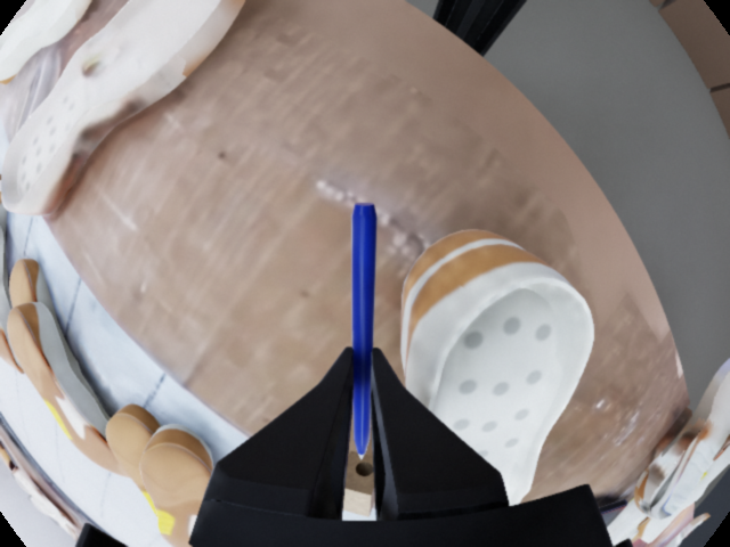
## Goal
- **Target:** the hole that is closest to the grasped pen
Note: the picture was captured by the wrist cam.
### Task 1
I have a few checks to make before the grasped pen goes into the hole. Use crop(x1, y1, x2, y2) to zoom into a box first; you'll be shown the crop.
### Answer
crop(310, 390, 430, 510)
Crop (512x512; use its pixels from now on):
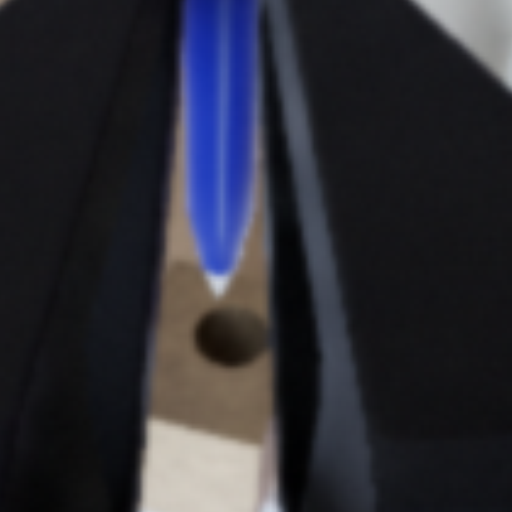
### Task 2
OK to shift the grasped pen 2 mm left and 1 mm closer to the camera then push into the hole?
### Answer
Not yet. That move goes the wrong way. Move the grasped pen 2 mm right and 1 mm closer to the camera. Then slide it straight in.
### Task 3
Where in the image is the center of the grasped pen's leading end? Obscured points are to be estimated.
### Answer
(219, 292)
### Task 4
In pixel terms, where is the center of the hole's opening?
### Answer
(231, 336)
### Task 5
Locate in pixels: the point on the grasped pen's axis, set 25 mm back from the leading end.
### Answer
(220, 182)
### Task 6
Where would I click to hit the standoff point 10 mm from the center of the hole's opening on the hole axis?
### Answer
(233, 300)
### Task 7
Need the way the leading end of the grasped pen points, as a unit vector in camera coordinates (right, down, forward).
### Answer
[-0.01, 0.92, 0.39]
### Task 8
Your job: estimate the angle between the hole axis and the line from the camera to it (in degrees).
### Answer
29
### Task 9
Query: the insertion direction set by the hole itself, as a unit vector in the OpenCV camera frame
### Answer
[-0.02, 0.91, 0.41]
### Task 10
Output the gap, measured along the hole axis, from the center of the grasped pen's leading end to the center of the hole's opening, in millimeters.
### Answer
10
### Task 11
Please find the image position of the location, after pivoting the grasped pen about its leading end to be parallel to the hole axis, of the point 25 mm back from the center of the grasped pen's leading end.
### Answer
(221, 186)
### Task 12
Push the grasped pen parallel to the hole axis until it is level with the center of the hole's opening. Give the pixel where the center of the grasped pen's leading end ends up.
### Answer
(218, 326)
